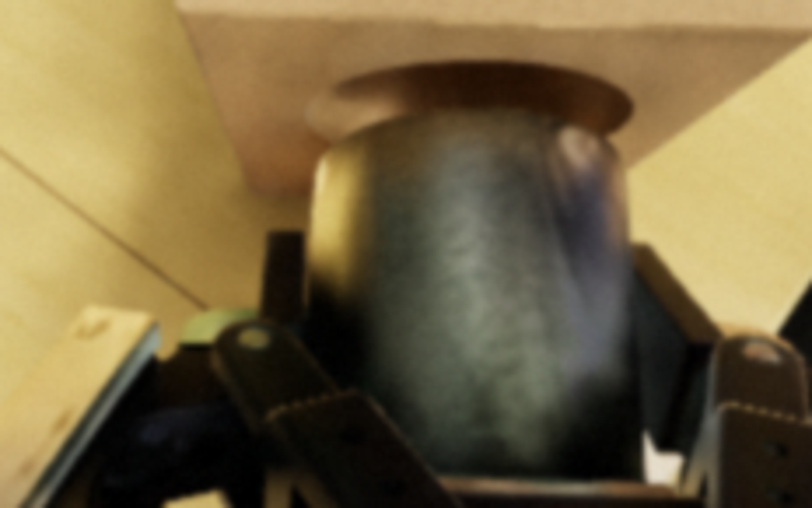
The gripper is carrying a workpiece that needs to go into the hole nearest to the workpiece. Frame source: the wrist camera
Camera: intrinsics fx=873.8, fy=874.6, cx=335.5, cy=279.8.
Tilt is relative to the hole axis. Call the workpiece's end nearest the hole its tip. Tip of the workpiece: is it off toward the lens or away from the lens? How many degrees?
Away from the lens, 7°
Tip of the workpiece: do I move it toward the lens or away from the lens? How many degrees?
Toward the lens, 7°
